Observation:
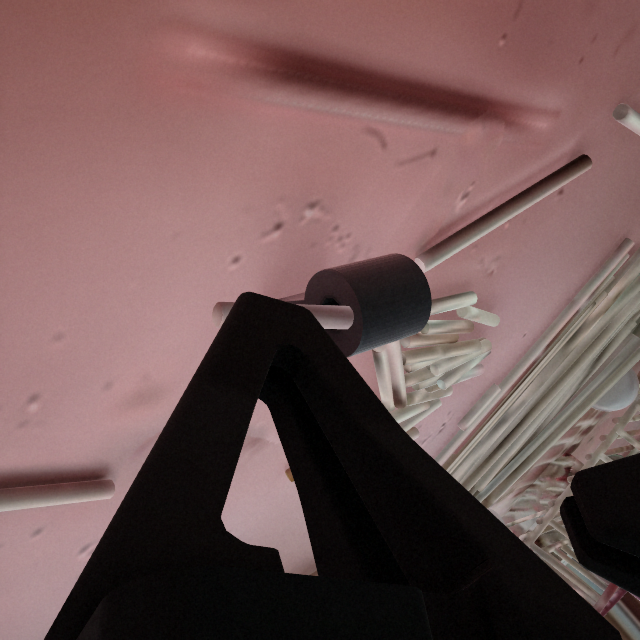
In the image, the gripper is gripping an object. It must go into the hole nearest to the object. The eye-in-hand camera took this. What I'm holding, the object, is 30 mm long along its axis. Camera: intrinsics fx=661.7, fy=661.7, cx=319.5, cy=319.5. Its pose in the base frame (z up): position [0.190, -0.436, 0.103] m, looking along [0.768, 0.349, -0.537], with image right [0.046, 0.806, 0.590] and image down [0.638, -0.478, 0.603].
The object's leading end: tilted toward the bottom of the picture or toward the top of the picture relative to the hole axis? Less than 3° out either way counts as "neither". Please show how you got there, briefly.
Leading end at (347, 317)
30 mm back along its center line: (218, 314)
If it were straight, that would be at (225, 353)
The difference has a component of 39.5 px toward the top of the picture
At about 5.46 px/mm, that's 39.5 / 5.46 = 7.2 mm
Its rear end leans asin(7.2 / 30) = 14° that way, so its leading end points toward the bottom of the picture
Final answer: Down
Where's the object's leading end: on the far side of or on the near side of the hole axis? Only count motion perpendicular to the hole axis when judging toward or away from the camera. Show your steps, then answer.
Leading end at (347, 317), hole at (332, 314)
Gap along the axis ≈ 2.0 mm
Pushed straight in, it lands at (355, 315)
Its miss has a component of 21.8 px to the near side
Scale that way ≈ 2.89 px/mm
Offset = 21.8 / 2.89 = 7.5 mm
Final answer: Near side
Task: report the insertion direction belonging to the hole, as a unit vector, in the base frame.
[0.35, 0.94, 0.00]
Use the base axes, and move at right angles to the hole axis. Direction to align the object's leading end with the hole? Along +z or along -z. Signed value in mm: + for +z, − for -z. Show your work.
Move toward the bottom of the picture ≈ -1.6 mm, along [0.62, -0.23, 0.75]
Move to the far side ≈ 7.5 mm, along [0.70, -0.26, -0.67]
z: -1.6 × 0.75 + 7.5 × -0.67 = -6.2 mm
Final answer: -6.2
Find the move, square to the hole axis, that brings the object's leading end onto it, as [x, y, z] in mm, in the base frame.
[4.3, -1.6, -6.2]
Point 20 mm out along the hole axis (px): (257, 336)
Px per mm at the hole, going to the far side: 2.8
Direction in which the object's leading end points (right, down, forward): [0.81, 0.02, 0.58]
